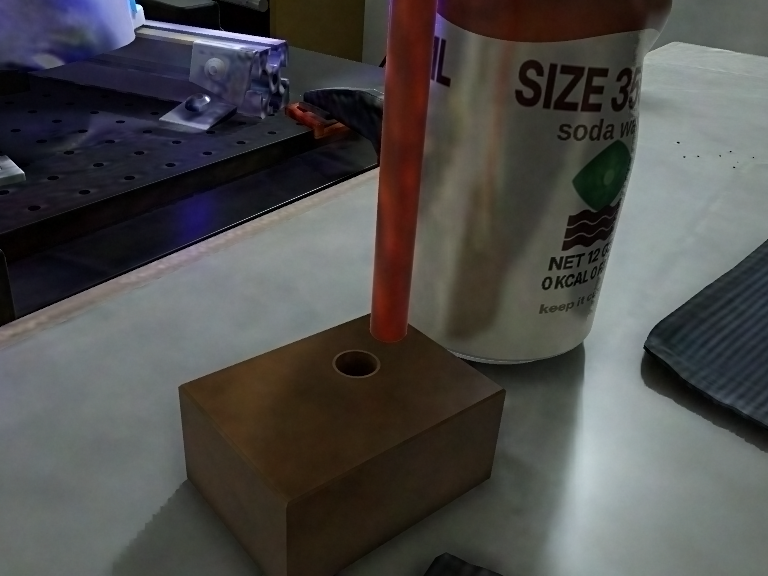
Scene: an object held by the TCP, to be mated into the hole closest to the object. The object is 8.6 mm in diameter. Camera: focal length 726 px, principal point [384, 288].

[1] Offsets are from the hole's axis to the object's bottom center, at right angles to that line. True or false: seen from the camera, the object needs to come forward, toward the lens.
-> True
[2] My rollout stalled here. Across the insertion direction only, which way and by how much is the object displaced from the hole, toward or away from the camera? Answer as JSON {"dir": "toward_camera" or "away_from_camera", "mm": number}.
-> {"dir": "away_from_camera", "mm": 0.9}
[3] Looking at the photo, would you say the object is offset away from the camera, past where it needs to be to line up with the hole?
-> Yes
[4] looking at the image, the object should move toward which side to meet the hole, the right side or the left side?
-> the left side
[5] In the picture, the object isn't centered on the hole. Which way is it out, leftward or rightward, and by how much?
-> Rightward, 6.9 mm
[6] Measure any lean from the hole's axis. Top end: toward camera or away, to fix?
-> away
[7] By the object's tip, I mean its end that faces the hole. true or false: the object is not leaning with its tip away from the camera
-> false
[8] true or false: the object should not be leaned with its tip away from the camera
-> true
